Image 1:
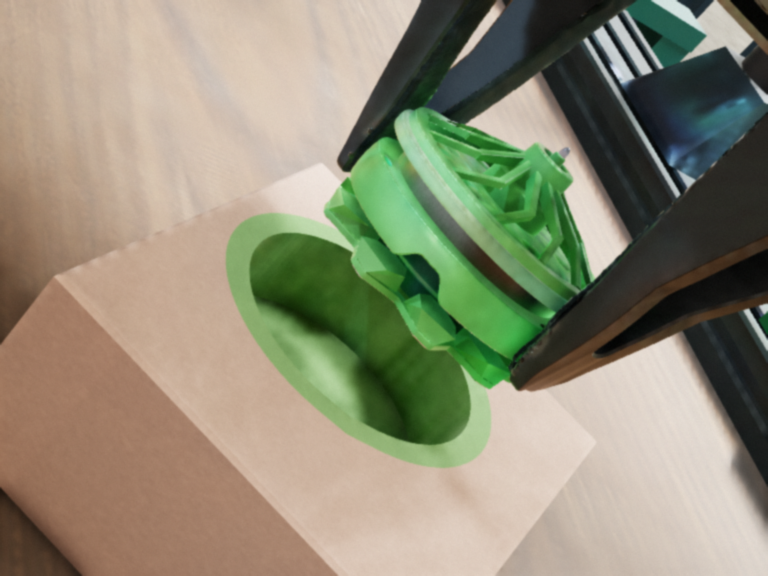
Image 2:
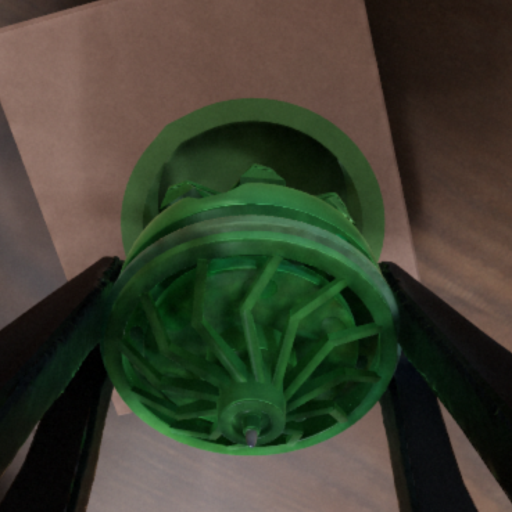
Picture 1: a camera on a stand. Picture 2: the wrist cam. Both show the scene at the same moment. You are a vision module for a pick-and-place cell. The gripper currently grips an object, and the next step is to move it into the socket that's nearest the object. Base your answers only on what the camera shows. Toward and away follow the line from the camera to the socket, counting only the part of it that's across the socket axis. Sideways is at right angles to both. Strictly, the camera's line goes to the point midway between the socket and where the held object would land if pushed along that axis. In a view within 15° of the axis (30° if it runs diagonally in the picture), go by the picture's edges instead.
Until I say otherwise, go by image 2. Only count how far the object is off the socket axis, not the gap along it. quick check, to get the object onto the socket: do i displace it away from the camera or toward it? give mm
toward the camera, 4 mm
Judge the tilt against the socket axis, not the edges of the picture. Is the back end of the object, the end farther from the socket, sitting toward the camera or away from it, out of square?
Away from it
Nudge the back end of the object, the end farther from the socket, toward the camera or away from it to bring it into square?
Toward the camera
